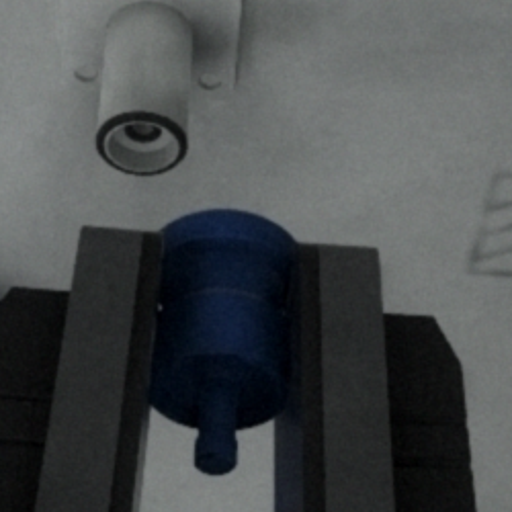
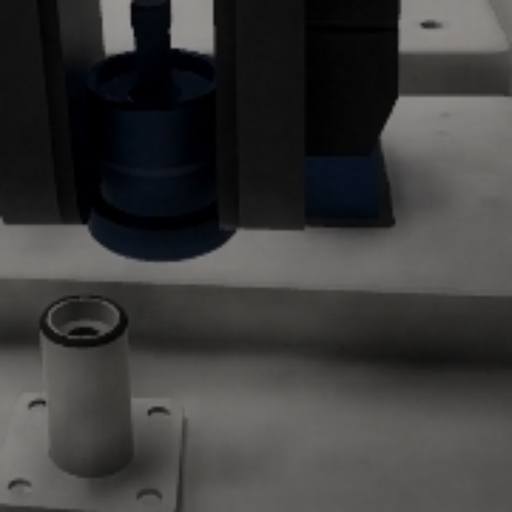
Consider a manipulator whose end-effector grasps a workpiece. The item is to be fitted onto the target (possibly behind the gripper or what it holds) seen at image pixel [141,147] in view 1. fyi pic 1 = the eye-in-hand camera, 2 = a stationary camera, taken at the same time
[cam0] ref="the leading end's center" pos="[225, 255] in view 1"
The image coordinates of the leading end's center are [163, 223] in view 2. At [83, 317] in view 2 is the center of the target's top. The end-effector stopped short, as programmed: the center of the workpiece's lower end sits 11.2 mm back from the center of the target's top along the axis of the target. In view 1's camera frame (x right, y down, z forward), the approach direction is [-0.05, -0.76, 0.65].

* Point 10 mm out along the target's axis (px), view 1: [135, 230]
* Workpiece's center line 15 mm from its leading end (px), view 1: [218, 397]
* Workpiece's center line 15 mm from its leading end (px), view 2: [154, 71]
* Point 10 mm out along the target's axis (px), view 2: [77, 225]
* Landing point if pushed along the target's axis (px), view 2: [167, 329]
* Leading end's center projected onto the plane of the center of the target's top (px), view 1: [227, 162]
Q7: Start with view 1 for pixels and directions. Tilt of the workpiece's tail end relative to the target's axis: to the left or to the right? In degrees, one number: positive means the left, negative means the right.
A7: 1.0
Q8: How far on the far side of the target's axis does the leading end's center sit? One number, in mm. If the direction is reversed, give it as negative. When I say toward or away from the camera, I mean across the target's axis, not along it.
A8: 1
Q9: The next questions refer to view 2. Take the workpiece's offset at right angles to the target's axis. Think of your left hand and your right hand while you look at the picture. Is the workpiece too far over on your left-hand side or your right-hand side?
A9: It's too far over on the right-hand side.
